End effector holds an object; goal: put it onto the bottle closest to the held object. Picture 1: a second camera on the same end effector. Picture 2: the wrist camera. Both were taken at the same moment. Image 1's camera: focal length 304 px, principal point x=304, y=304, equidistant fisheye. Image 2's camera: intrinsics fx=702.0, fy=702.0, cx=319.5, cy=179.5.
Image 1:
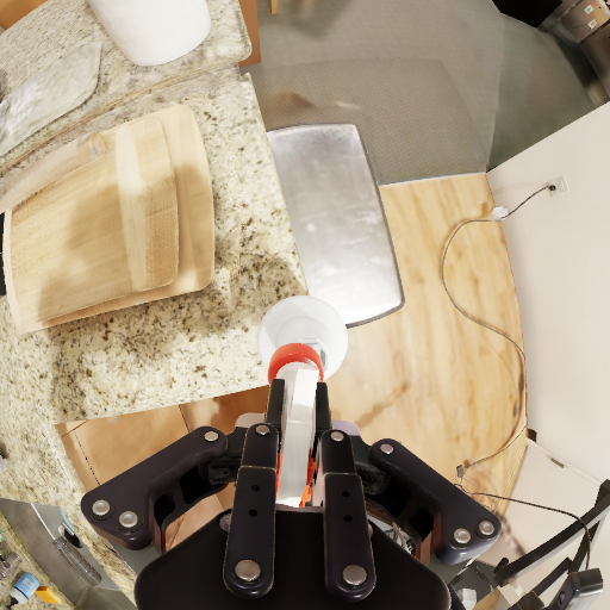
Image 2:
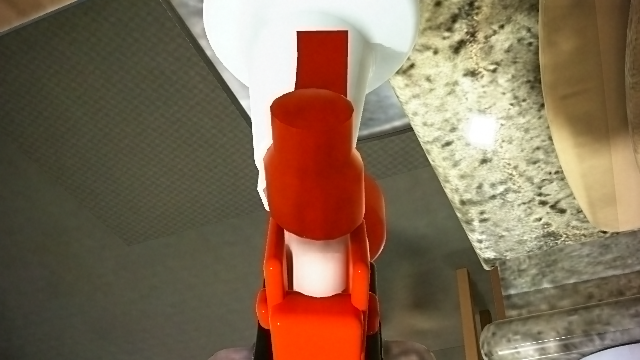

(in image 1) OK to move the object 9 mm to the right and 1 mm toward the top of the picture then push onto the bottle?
Not yet. Swing the object's rear end 13 deg toward the top of the picture, pivoting on its leading end. Then make that move, and slide it straight on.
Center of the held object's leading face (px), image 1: x=295, y=367
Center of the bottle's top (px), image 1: x=309, y=362
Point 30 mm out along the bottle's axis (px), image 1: x=313, y=374
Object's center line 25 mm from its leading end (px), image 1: x=295, y=387
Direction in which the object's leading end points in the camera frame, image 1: [-0.03, -0.26, 0.97]
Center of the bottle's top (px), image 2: x=301, y=195
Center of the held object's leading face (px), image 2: x=329, y=206
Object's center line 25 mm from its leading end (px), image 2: x=327, y=263
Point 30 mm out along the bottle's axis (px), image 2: x=297, y=276
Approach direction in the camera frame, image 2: [0.03, -0.76, 0.65]
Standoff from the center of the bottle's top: 7 mm
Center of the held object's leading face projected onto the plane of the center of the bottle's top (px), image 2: x=330, y=189
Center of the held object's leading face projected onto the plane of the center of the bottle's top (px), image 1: x=295, y=364
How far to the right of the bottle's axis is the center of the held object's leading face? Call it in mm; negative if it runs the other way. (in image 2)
9
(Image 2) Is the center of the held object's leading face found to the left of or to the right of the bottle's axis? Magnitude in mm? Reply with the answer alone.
9 mm right
